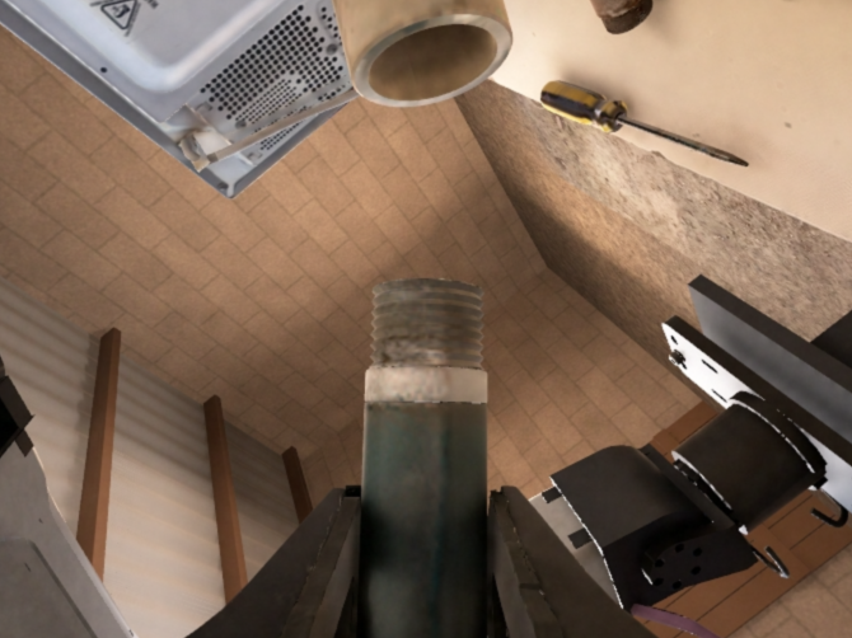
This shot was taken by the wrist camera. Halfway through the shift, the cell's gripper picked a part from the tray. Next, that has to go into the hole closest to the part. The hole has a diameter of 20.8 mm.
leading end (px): (428, 290)
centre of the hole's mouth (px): (432, 66)
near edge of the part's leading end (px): (423, 277)
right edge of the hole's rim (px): (495, 49)
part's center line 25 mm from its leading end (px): (425, 432)
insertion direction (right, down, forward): [-0.24, -0.97, 0.08]
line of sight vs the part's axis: 78°
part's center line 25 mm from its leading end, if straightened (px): (462, 427)
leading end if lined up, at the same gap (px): (484, 267)
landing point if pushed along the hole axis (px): (383, 109)
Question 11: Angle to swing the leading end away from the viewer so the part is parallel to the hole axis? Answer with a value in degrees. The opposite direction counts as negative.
-6
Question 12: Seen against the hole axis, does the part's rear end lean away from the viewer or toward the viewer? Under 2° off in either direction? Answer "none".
toward
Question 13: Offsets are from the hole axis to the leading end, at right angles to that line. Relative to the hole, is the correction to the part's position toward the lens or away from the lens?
Toward the lens
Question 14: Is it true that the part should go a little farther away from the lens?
No
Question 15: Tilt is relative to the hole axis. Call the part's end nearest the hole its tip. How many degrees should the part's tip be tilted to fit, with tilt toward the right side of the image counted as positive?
-14°
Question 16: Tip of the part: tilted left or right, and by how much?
Right by 14°
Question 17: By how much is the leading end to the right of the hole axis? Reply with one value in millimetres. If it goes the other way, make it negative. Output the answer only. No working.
-10.2
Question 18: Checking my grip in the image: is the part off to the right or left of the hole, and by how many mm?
Left, 10.2 mm
